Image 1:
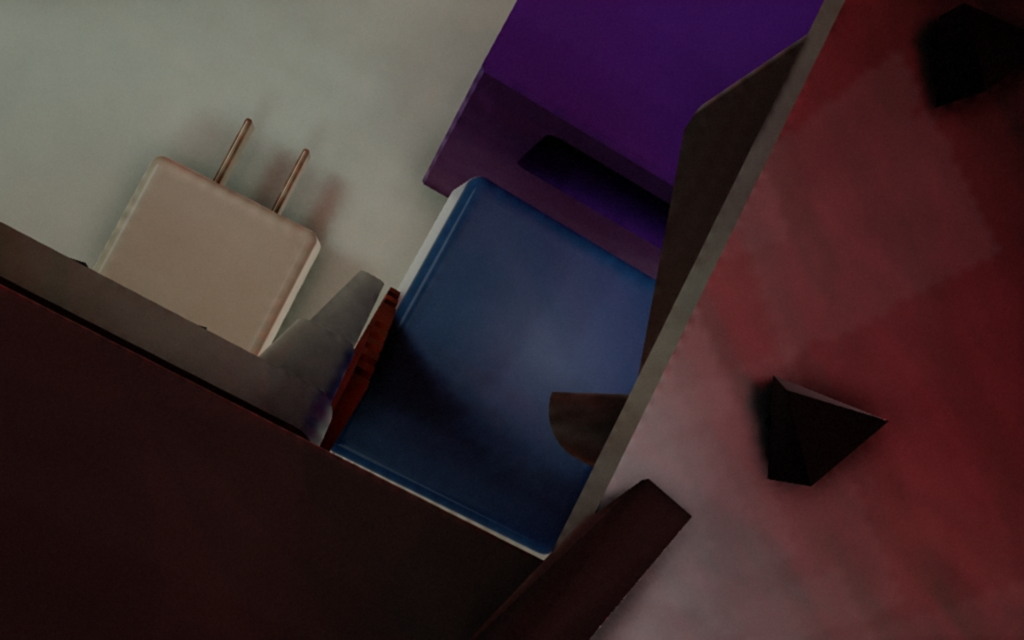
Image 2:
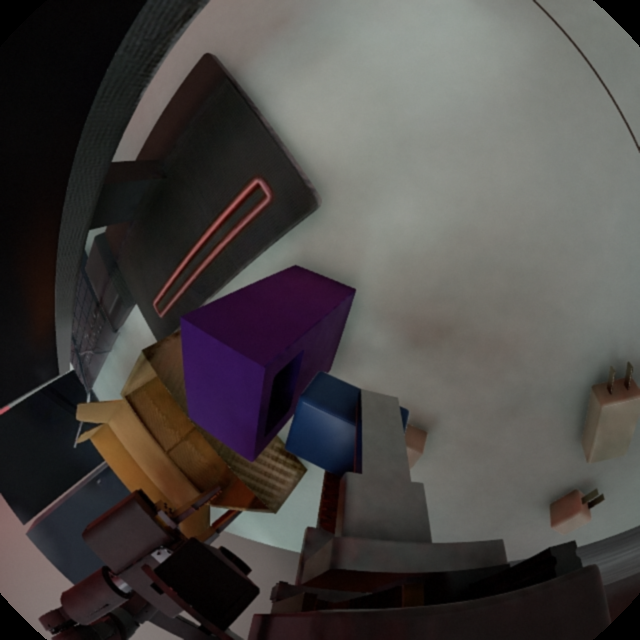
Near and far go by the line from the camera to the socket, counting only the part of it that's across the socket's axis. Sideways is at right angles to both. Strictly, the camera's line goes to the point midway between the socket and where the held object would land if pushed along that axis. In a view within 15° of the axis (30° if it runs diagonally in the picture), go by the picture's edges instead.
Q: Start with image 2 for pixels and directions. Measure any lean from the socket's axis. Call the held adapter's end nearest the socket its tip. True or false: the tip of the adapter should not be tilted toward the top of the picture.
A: False

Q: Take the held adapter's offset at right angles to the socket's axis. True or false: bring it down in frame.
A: False

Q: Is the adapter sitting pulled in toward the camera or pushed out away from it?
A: Pushed out away from the camera, 7.9 mm.

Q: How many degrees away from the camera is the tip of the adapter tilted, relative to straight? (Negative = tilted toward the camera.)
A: -3°
